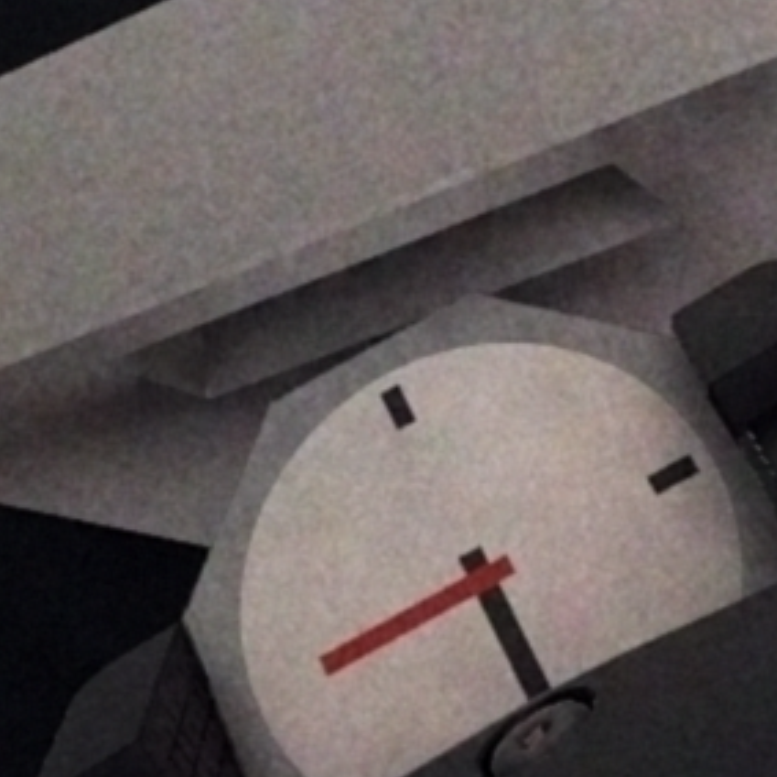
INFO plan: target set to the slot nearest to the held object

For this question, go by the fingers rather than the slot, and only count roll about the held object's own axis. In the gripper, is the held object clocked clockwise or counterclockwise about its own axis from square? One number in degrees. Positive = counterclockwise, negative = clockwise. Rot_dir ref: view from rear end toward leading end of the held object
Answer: -5
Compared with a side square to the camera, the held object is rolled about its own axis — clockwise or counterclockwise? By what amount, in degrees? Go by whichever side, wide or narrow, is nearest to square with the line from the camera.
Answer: counterclockwise, 5°
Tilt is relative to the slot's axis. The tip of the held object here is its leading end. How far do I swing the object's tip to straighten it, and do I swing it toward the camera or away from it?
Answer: 13°, toward the camera
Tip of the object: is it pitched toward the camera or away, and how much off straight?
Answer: Away, 13°
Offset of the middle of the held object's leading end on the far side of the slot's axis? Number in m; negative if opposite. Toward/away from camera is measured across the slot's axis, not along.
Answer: 0.0036
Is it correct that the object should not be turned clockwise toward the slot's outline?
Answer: Yes
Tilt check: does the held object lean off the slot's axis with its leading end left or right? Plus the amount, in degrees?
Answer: left, 12°
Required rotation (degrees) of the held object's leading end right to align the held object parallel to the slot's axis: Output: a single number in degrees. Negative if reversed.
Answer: 12
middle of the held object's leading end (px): (394,383)
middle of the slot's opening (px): (392,291)
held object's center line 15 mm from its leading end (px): (487,569)
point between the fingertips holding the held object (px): (501,610)
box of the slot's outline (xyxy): [99, 162, 687, 399]
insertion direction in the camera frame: [-0.21, -0.89, 0.39]
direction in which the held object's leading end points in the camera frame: [-0.39, -0.72, 0.57]
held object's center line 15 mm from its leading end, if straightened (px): (444,601)
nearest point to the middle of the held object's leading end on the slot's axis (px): (408,363)
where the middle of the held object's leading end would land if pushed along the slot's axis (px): (379,312)
